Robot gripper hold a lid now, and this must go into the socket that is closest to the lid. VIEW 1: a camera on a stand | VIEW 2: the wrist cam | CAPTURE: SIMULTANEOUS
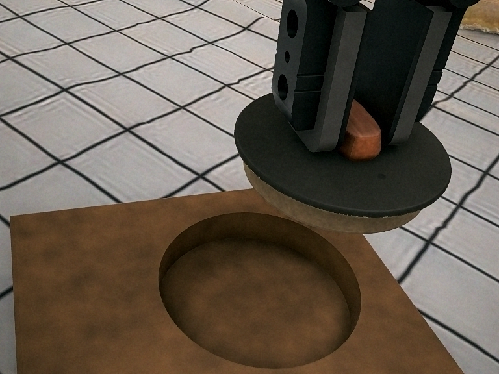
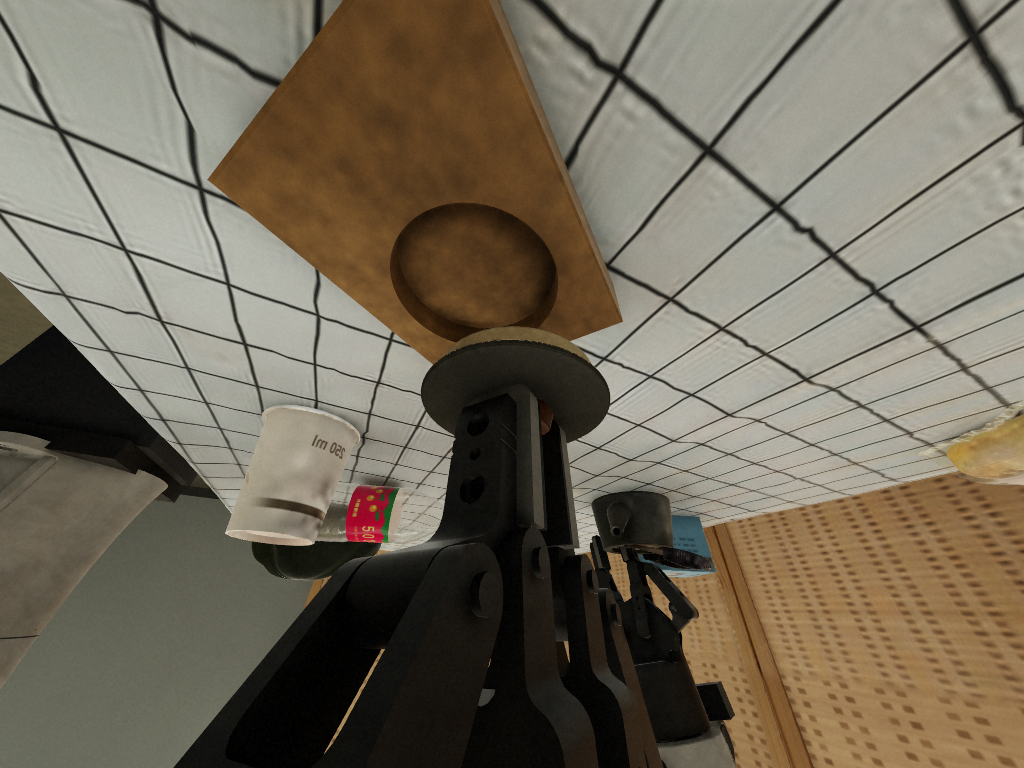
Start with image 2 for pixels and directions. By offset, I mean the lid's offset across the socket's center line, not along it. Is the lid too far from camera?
Yes
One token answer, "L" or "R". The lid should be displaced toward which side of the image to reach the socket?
L
